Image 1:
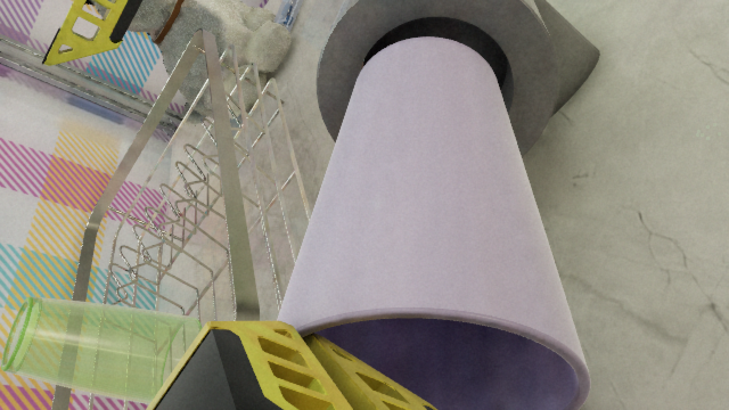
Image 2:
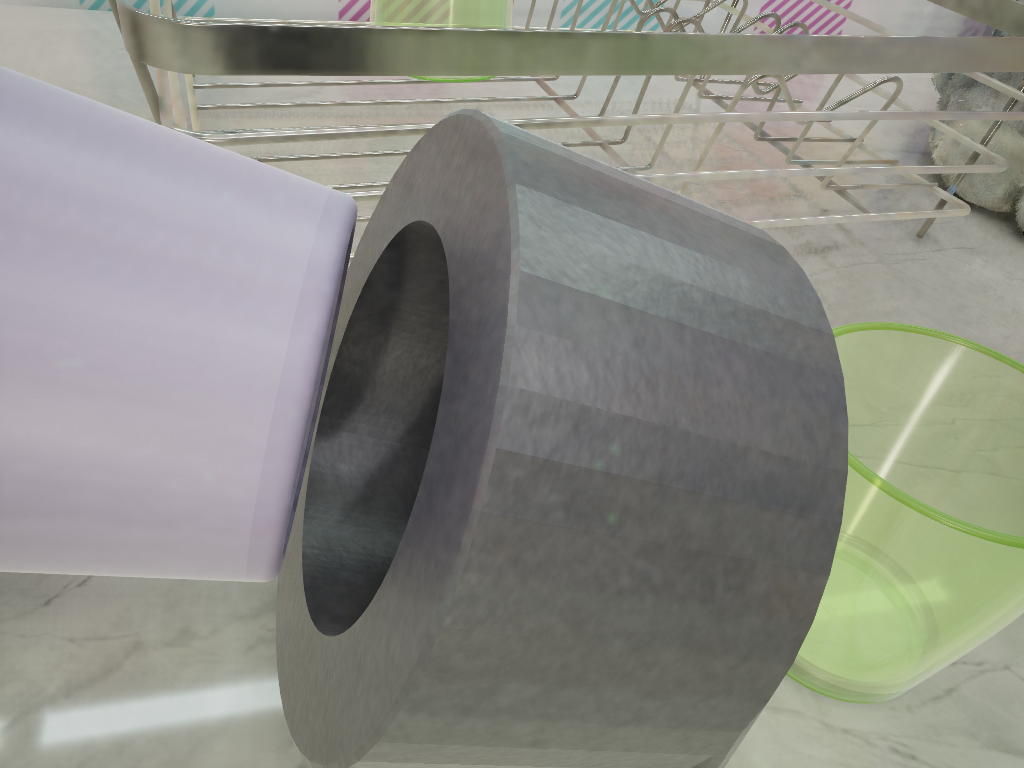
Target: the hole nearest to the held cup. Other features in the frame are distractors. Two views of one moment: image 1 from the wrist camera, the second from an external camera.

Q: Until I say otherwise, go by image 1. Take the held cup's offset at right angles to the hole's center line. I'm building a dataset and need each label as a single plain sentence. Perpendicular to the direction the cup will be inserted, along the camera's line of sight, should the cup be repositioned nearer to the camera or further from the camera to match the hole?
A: It should be repositioned further from the camera.
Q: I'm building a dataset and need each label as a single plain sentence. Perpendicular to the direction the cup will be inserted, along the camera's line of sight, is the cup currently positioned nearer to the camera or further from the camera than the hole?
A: It is positioned nearer to the camera.
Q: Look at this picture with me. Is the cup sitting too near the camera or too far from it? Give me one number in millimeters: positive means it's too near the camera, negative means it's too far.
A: +2.7 mm
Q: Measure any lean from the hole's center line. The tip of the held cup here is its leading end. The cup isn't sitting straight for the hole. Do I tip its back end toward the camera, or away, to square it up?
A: Toward
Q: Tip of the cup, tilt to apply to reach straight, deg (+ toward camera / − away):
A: -13°
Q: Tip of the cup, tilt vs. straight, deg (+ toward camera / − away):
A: 13°
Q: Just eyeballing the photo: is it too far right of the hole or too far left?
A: It's too far left.
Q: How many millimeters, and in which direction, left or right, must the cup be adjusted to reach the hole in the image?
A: 3.5 mm, right
